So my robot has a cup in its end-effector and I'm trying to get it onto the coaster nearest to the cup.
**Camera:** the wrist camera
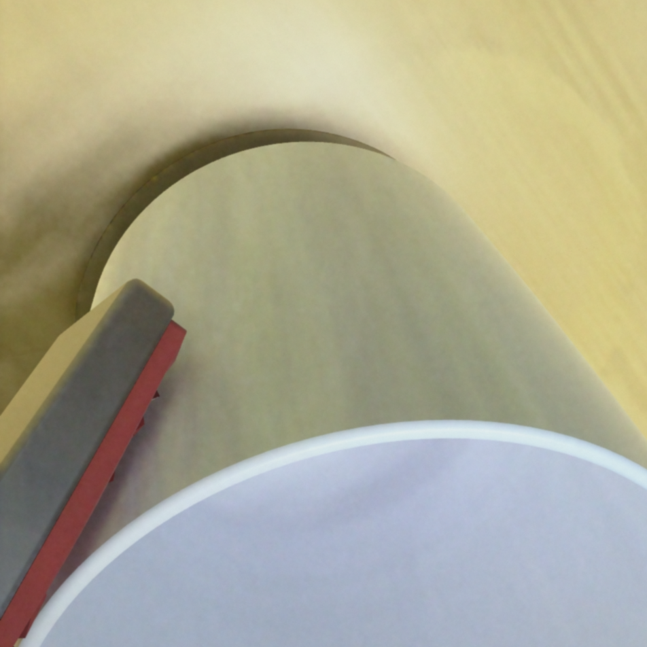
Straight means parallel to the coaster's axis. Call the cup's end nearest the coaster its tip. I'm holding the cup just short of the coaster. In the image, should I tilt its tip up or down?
Down

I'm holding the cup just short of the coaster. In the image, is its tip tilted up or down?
Up

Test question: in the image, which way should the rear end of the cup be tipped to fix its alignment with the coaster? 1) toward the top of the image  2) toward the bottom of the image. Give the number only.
1

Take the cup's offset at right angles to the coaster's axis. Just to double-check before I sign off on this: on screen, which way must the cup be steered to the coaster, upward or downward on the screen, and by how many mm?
Downward, 7.7 mm

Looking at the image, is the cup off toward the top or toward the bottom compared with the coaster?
It's off toward the top of the image.

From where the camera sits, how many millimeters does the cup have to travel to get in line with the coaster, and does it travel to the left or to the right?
2.6 mm, to the right

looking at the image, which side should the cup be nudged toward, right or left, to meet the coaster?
right

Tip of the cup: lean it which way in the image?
Left
